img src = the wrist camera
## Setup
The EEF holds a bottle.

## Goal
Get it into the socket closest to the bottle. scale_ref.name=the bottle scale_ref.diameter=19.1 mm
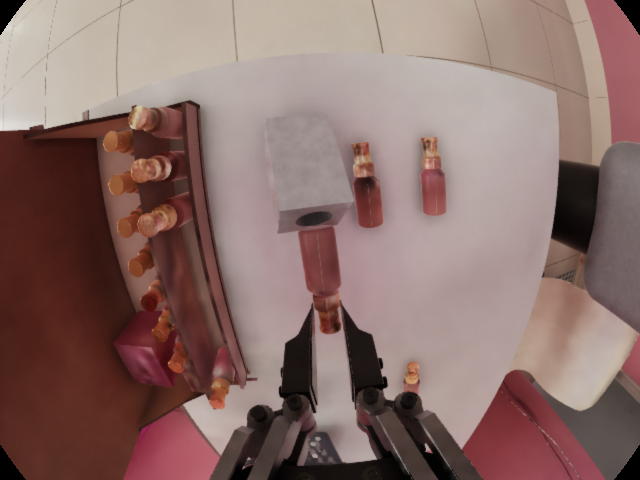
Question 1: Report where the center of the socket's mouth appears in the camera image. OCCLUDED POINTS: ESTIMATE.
x=313, y=219
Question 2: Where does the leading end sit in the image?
x=315, y=227
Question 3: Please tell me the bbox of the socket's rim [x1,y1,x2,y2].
[295, 211, 332, 226]
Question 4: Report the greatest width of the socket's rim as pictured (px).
38 px
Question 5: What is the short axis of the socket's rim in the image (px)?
13 px
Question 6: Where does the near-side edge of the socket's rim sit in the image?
x=312, y=212
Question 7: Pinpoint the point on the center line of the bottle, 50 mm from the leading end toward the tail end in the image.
x=328, y=315
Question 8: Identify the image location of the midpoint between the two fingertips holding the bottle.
x=326, y=303
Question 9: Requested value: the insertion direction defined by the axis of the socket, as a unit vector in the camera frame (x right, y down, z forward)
[-0.21, -0.95, 0.25]
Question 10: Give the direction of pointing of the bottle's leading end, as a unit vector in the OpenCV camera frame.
[-0.14, -0.97, -0.19]
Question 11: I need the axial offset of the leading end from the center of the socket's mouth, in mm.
6 mm
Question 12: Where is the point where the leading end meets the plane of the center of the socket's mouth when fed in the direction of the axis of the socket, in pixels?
x=313, y=216
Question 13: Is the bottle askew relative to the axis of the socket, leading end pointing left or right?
right
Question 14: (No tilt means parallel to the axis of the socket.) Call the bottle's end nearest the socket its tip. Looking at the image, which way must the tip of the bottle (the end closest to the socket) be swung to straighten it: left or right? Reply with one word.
left
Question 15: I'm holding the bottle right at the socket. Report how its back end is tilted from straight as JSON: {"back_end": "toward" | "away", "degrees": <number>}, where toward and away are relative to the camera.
{"back_end": "away", "degrees": 25}
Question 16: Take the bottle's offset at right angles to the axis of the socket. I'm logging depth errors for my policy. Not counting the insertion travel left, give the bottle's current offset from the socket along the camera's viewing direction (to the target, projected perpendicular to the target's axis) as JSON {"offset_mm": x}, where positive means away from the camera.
{"offset_mm": -4}
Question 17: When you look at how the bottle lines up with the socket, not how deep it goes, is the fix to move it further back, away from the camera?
Yes
